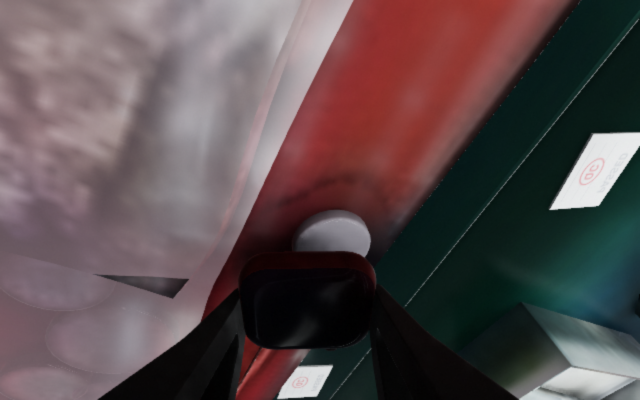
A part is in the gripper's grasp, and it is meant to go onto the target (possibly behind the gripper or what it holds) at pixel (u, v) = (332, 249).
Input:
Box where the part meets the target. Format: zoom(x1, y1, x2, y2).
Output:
zoom(200, 150, 440, 390)
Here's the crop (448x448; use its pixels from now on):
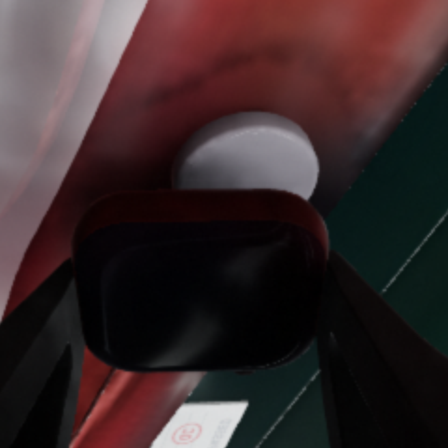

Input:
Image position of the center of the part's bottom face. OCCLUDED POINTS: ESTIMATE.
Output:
(200, 258)

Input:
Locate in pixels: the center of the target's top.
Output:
(248, 186)

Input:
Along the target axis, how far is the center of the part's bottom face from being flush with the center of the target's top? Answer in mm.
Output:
12.2 mm

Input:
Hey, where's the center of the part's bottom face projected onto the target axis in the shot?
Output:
(261, 232)

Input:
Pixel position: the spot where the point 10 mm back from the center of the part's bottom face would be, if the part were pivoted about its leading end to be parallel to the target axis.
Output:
(209, 304)

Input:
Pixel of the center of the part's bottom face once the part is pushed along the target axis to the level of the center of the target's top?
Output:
(191, 210)

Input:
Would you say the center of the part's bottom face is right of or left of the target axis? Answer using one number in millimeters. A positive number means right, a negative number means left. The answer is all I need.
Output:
-12.2

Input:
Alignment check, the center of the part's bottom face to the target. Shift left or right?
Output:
right

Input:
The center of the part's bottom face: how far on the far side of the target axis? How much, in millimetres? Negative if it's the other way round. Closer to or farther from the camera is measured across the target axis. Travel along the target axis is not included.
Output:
3.0

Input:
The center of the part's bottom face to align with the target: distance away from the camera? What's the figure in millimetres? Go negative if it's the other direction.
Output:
-3.0

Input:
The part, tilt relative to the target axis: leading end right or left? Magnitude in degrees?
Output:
7° right

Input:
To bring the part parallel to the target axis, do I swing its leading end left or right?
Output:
left

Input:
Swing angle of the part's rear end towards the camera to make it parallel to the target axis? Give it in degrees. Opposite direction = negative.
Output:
-6

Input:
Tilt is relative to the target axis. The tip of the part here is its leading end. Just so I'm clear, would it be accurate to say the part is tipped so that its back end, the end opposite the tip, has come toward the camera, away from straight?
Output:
Yes
